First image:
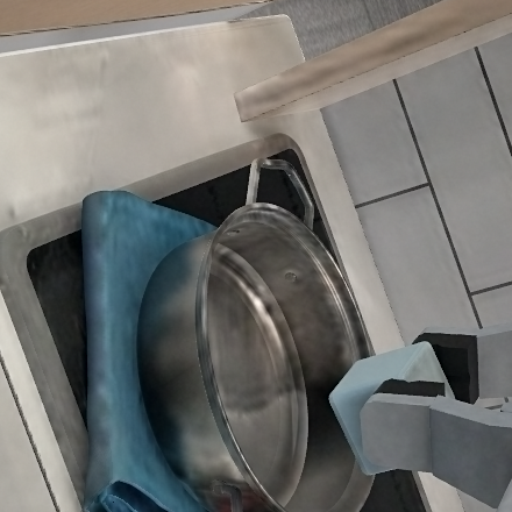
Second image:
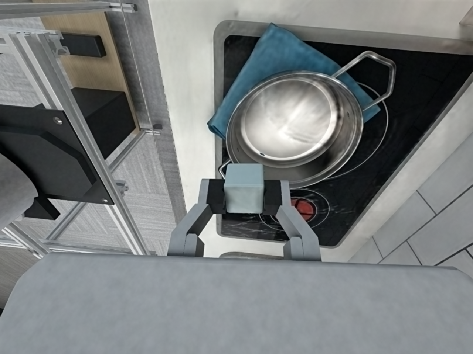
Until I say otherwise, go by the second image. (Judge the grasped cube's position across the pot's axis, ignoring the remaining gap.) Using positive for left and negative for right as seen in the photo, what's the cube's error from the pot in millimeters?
+33.7 mm
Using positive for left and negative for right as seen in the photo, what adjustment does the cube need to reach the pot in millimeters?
-33.7 mm
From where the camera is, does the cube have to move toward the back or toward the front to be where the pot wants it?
front
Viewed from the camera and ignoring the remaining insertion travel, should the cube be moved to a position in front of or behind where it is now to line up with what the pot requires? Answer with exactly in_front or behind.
in_front
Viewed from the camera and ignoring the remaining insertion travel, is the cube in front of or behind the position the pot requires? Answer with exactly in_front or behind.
behind
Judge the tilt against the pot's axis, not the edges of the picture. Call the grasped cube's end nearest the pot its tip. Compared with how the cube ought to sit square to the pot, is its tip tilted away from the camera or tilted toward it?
Away from the camera
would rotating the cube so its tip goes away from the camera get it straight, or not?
no
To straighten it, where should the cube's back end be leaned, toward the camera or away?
It should be leaned away from the camera.
